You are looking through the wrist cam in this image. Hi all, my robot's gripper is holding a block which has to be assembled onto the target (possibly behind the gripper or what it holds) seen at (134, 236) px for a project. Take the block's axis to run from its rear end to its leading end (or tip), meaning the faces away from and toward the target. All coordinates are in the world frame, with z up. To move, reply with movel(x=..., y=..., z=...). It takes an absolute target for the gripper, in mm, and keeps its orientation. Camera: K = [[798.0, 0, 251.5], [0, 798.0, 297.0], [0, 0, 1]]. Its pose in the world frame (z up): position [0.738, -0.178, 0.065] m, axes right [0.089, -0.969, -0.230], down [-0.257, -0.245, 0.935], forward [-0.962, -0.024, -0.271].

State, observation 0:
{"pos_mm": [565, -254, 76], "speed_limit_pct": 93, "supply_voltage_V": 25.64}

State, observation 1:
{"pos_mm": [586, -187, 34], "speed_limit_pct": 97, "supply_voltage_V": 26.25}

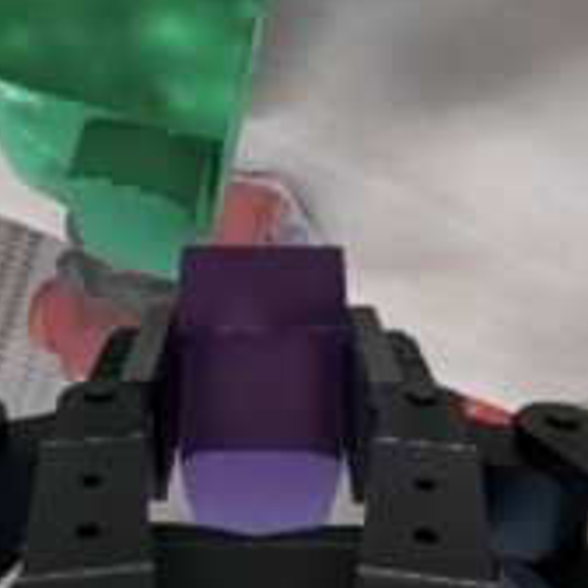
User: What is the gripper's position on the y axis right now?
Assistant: -187 mm
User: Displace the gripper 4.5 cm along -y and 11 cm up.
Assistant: movel(x=586, y=-232, z=144)
